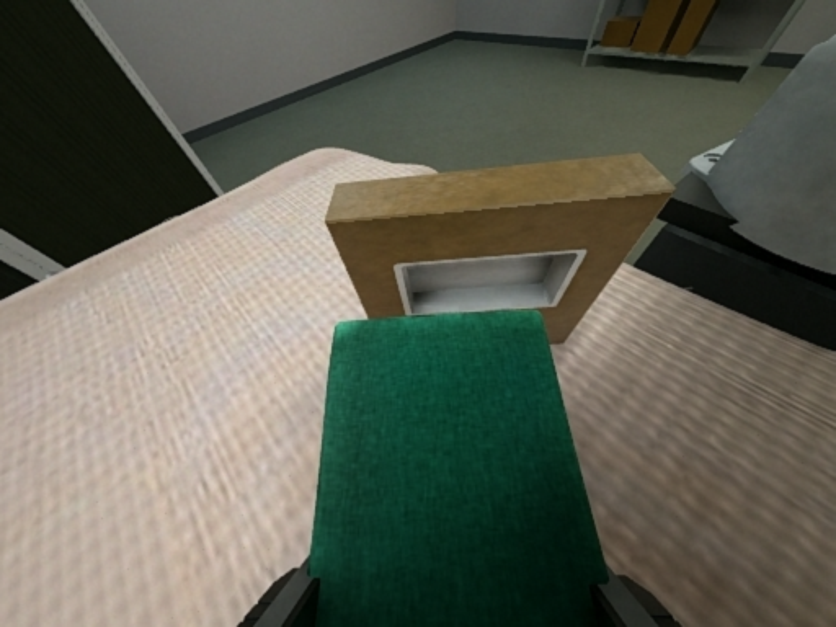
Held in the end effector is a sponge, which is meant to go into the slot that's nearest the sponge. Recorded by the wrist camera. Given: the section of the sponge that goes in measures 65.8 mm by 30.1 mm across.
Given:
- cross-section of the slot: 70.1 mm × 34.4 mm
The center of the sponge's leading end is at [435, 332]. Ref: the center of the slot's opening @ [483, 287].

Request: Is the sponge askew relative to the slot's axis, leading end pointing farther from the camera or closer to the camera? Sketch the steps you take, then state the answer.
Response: If it were straight, the sponge would be seen about 59° from end-on
It's seen about 65° from end-on
Its back end leans 65 - 59 = 6° farther from the camera, so its leading end points closer to the camera
Answer: Closer

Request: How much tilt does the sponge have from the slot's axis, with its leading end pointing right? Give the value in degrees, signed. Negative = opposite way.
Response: 1

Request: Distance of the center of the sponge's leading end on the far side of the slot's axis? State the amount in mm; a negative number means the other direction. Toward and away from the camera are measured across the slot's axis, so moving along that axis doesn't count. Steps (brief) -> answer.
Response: Leading end at [435, 332], slot at [483, 287]
Gap along the axis ≈ 28.0 mm
Pushed straight in, it lands at [432, 275]
Its miss has a component of 18.7 px closer to the camera
Scale that way ≈ 1.5 px/mm
Offset = 18.7 / 1.5 = 12.5 mm
Answer: -12.5

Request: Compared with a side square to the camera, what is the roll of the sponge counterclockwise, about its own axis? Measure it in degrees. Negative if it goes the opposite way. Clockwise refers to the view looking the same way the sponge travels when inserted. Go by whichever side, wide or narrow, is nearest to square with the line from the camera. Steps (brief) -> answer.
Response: Across its leading end, its midline runs from [350, 337] to [526, 326]
Square to the camera, that would run from [349, 336] to [526, 327]
So it's rolled about 2° counterclockwise
Answer: 2

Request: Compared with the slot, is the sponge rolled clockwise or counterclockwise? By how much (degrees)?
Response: Counterclockwise, 1°

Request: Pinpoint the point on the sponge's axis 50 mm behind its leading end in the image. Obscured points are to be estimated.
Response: [445, 496]

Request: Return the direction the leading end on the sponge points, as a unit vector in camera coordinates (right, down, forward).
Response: [-0.02, -0.88, 0.48]

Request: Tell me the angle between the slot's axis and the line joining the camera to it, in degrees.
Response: 51°

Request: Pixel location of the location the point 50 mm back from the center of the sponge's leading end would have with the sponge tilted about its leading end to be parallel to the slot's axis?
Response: [445, 497]
